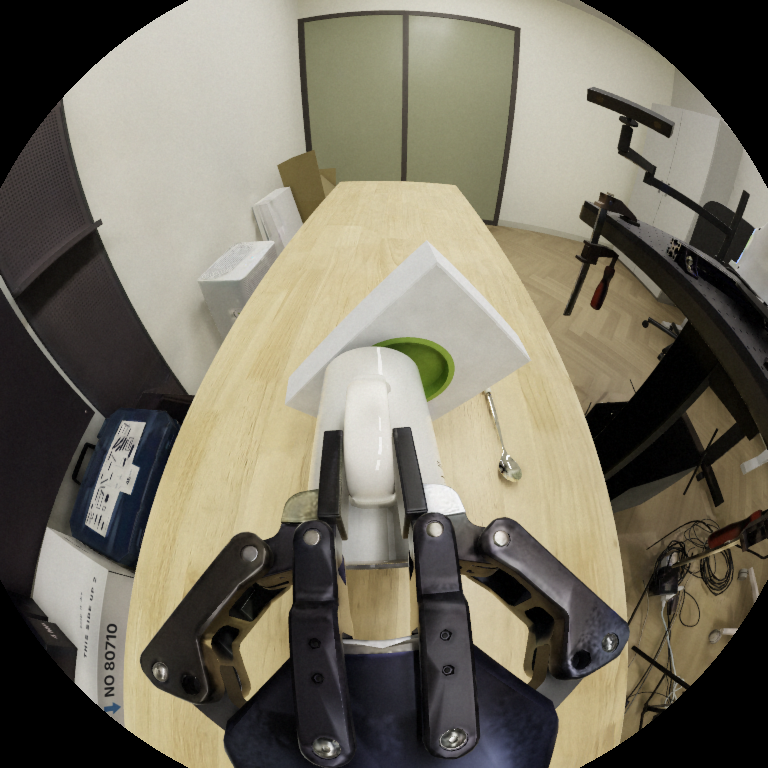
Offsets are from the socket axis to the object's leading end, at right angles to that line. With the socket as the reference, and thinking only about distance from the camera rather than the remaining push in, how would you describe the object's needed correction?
Further from the camera

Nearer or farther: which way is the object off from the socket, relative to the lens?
Nearer

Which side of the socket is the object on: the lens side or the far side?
the lens side

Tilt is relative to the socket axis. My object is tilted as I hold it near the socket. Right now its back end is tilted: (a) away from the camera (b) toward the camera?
a

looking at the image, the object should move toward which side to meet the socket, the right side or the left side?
the right side

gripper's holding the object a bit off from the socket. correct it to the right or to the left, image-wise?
to the right

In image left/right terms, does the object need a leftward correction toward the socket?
No
